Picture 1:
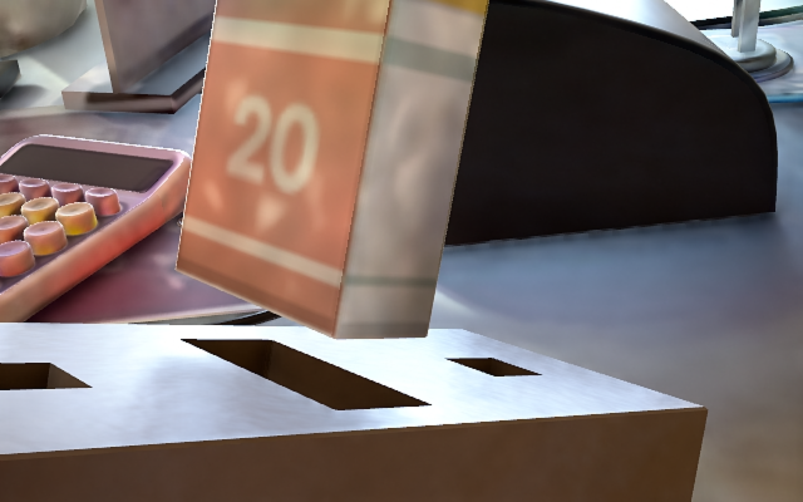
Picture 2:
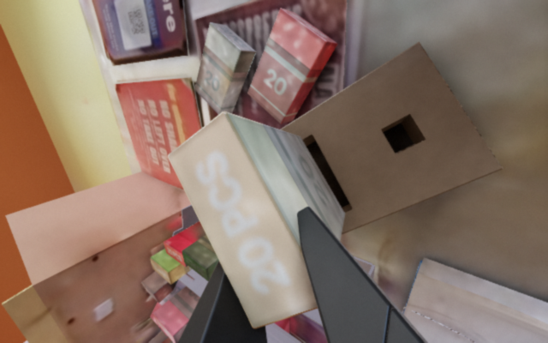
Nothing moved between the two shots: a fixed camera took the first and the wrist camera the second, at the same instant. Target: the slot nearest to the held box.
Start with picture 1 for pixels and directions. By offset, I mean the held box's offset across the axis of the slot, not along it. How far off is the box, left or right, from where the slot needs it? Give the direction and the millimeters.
3.1 mm left
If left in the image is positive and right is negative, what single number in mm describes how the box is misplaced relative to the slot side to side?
+3.1 mm
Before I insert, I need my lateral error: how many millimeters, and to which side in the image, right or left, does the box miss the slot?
3.1 mm, left
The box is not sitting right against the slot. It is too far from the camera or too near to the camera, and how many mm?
Too near to the camera, by 2.5 mm.
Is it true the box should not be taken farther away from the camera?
No
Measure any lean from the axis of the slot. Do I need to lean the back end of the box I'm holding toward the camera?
No.
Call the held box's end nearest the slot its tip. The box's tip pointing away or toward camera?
away
